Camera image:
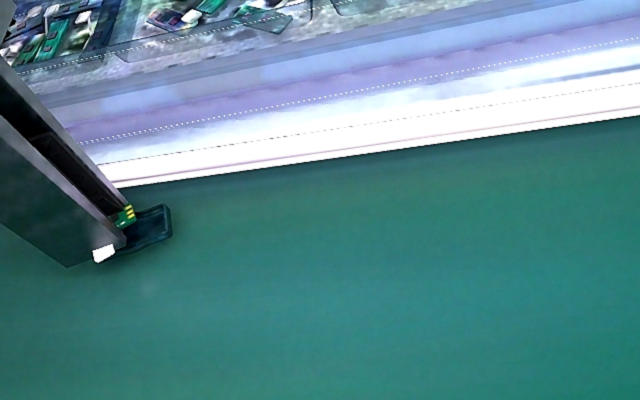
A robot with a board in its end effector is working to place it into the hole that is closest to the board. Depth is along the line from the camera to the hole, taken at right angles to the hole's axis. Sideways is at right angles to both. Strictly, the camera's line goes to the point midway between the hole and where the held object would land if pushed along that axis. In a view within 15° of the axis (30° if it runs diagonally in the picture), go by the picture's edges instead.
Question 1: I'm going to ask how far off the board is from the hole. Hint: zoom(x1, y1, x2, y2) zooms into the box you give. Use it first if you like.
zoom(20, 160, 190, 330)
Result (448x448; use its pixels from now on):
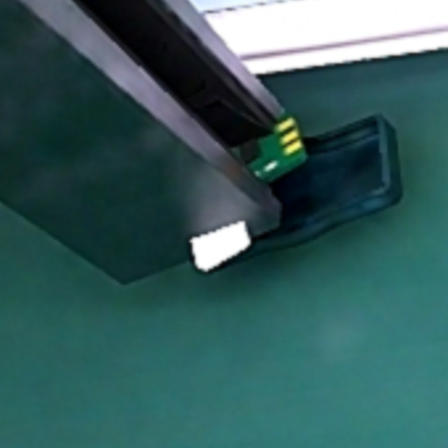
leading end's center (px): (215, 185)
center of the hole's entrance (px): (288, 186)
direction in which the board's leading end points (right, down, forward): [0.25, 0.62, 0.75]
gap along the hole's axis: 6.5 mm
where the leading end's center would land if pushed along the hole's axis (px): (240, 205)
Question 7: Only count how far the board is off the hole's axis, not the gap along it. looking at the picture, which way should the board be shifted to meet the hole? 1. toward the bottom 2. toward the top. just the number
2
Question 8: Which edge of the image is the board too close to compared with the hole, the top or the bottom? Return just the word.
bottom
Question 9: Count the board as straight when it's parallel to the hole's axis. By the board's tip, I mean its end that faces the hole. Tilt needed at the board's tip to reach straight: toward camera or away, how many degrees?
Away, 6°
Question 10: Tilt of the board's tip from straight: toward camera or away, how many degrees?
Toward, 6°
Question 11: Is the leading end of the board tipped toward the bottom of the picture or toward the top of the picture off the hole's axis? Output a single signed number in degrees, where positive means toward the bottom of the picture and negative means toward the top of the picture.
5
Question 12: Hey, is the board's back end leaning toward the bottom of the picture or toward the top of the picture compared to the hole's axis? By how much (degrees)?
up, 5°
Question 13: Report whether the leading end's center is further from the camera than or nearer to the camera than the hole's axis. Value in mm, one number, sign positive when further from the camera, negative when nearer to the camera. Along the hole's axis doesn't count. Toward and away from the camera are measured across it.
4.6
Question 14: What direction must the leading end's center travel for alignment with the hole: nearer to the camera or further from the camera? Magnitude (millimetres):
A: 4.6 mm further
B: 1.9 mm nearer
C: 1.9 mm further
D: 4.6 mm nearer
D
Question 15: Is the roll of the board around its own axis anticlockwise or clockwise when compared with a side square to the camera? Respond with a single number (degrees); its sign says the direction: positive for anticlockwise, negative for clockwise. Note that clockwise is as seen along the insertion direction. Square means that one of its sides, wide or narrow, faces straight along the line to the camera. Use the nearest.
-19
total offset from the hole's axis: 8.0 mm
